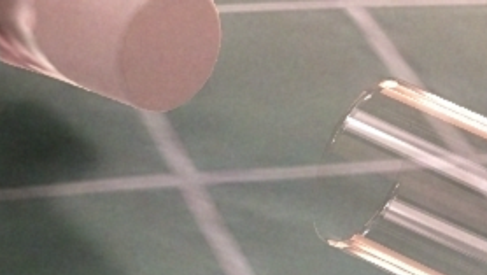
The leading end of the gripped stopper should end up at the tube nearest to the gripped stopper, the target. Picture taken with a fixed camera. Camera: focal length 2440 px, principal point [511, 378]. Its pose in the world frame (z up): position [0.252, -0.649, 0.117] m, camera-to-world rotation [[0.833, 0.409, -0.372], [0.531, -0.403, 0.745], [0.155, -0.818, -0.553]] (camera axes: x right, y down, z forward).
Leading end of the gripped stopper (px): [172, 48]
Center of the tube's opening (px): [363, 161]
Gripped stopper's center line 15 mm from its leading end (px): [90, 12]
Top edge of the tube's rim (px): [397, 85]
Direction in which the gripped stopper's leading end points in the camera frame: [0.73, 0.37, -0.58]
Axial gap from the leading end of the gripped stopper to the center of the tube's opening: 30.6 mm
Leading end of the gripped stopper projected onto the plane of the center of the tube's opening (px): [389, 146]
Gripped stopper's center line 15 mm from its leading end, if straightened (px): [72, 3]
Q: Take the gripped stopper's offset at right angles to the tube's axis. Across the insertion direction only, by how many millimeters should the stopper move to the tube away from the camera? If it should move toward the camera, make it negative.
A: -4.3 mm
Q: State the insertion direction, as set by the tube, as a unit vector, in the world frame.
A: [1.00, 0.01, 0.00]
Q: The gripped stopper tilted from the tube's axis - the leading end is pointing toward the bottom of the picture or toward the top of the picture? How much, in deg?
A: 0 degrees
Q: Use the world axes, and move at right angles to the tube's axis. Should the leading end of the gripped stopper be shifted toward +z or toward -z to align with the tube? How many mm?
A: 0.0 mm
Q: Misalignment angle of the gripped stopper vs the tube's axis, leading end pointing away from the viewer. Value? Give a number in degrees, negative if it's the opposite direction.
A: -14
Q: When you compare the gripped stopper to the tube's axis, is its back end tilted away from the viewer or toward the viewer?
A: Away
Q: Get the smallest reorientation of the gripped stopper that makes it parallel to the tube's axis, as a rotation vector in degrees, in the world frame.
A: [0, 8, 12]
